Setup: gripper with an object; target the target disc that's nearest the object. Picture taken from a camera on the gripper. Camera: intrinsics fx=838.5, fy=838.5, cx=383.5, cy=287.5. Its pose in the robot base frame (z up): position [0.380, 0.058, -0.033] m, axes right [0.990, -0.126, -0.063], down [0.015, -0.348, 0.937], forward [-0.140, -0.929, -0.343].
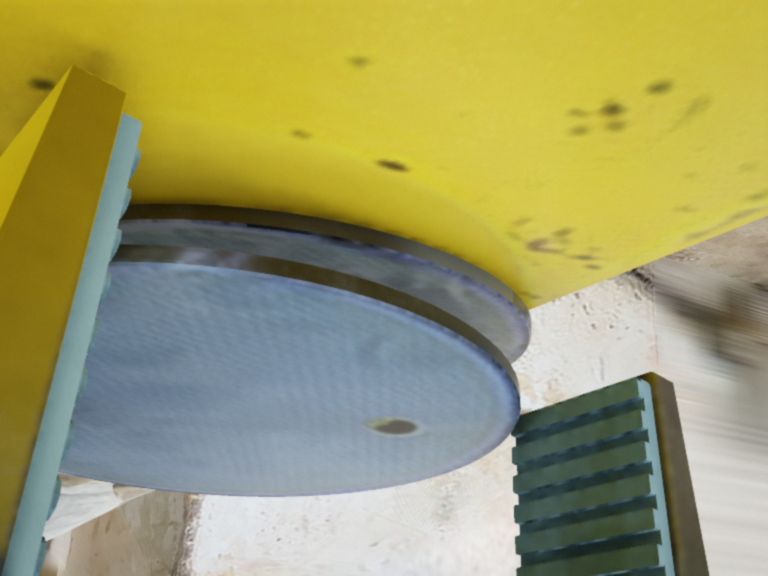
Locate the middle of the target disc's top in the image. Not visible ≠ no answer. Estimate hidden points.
[260, 333]
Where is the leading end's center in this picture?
[214, 402]
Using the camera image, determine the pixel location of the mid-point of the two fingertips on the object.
[383, 259]
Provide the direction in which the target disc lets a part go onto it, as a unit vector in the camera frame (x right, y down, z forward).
[0.06, -0.94, 0.34]
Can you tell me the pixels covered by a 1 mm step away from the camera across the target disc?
1.7
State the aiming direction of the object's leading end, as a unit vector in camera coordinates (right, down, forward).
[0.02, -0.88, 0.48]
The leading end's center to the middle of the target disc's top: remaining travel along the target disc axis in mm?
14 mm
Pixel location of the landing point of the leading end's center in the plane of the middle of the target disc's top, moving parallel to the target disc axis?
[227, 308]
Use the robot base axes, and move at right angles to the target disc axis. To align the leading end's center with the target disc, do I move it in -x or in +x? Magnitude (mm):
2 mm +x
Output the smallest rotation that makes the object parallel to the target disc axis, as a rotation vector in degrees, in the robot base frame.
[8, -3, 0]
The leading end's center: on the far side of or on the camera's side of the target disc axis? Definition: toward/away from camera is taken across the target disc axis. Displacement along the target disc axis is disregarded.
camera's side
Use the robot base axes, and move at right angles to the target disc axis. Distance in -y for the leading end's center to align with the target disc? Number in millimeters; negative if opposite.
13
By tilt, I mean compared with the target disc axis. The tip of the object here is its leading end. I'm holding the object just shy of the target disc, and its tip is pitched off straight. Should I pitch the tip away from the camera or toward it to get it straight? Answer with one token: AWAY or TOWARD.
TOWARD
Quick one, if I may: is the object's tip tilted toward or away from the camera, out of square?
Away
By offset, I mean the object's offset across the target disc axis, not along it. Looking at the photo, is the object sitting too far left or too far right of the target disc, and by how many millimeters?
Too far left, 6 mm
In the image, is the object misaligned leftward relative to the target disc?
Yes
